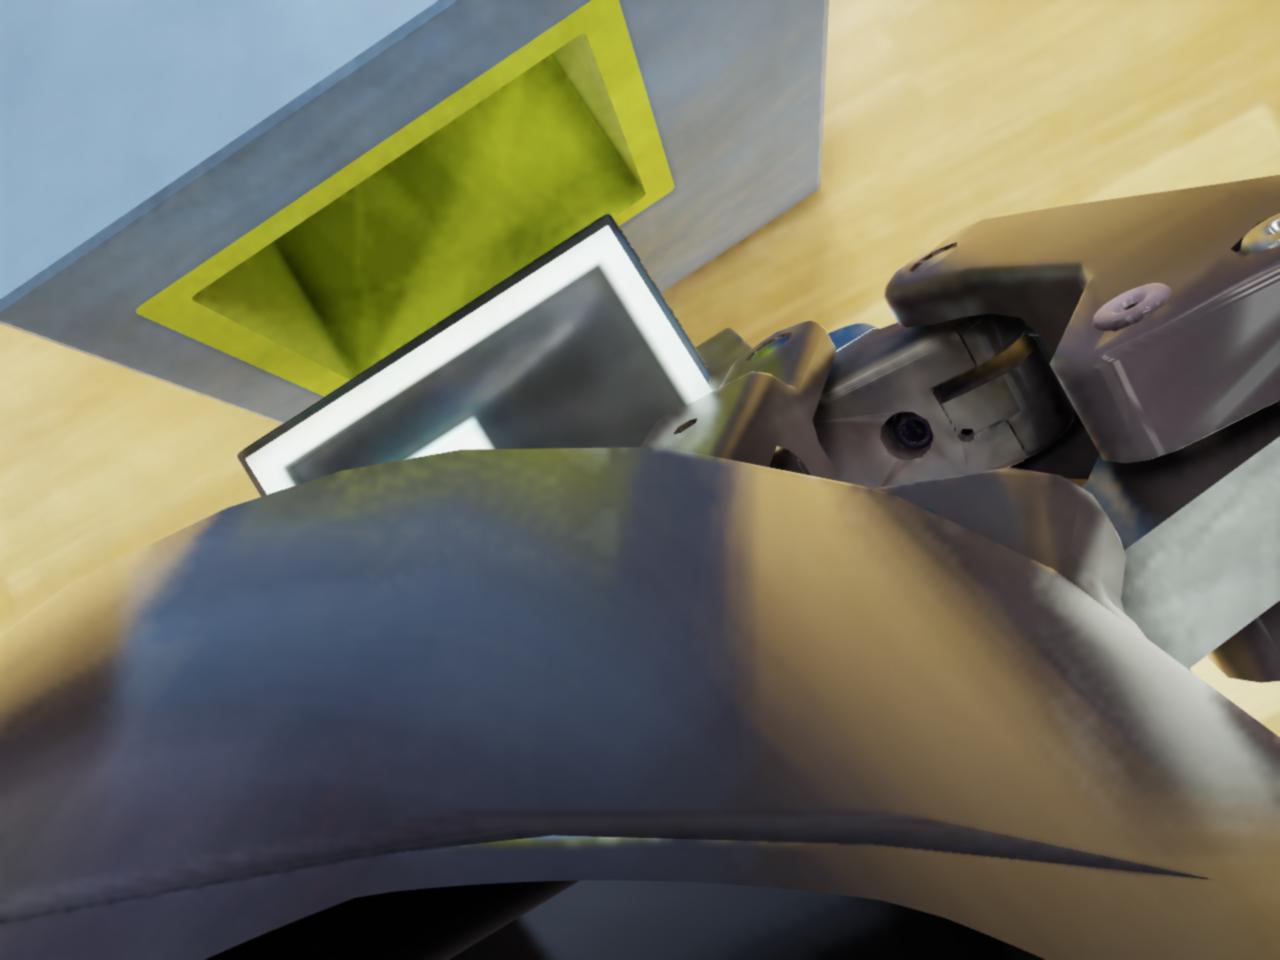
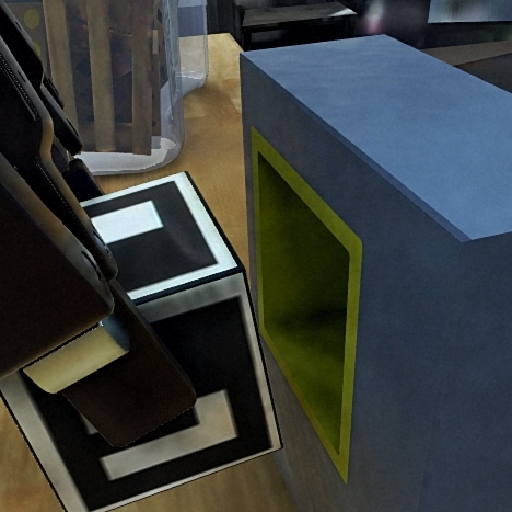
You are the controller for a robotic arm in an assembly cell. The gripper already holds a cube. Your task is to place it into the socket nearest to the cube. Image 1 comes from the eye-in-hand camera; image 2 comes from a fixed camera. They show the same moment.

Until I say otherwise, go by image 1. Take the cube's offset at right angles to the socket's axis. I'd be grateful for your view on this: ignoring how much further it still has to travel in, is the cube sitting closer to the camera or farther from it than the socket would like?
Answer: farther

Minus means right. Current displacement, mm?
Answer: 7.1 mm

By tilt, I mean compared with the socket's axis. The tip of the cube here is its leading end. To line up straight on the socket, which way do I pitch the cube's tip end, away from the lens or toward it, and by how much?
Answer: Away from the lens, 8°

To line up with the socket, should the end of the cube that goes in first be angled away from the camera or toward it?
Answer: away

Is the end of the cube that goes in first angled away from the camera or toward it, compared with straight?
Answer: toward
